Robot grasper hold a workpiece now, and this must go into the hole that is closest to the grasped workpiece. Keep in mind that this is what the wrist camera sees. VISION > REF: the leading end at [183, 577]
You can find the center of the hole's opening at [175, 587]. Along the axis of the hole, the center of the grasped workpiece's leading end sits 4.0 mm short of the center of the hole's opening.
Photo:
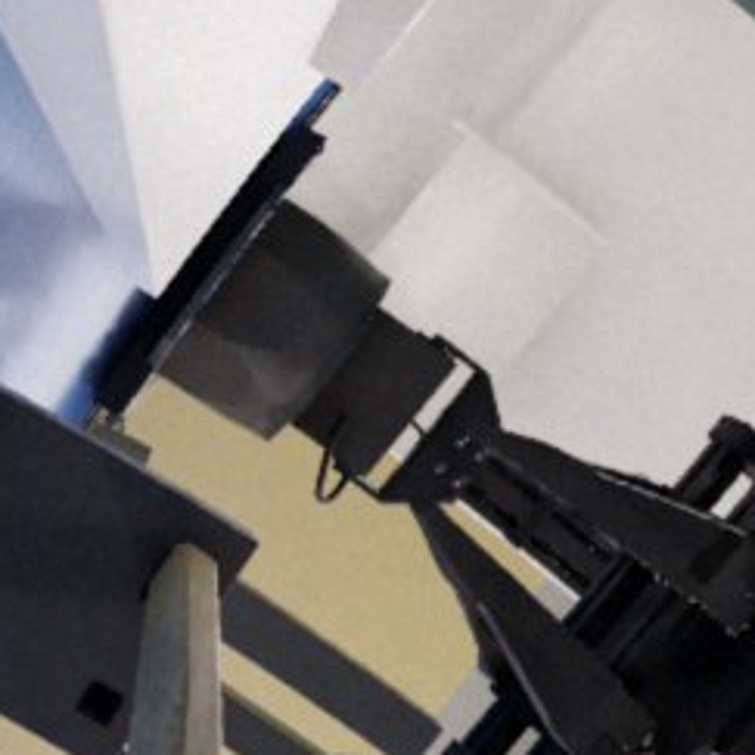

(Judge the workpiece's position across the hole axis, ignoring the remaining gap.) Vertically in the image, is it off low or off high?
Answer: High
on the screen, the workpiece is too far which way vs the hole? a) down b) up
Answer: b
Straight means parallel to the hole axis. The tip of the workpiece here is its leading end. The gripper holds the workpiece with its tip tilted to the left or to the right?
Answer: The tip is tilted to the right.
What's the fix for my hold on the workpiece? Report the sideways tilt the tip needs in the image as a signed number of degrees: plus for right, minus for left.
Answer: -3°
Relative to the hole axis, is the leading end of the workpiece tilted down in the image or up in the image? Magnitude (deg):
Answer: up, 9°
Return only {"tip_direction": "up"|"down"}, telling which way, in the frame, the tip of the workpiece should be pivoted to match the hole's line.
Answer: {"tip_direction": "down"}
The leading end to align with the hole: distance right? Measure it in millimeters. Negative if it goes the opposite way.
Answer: -1.7
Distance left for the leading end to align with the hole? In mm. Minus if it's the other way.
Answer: +1.7
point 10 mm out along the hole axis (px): [176, 593]
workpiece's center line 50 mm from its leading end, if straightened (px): [189, 611]
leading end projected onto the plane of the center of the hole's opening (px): [183, 575]
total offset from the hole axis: 3.5 mm
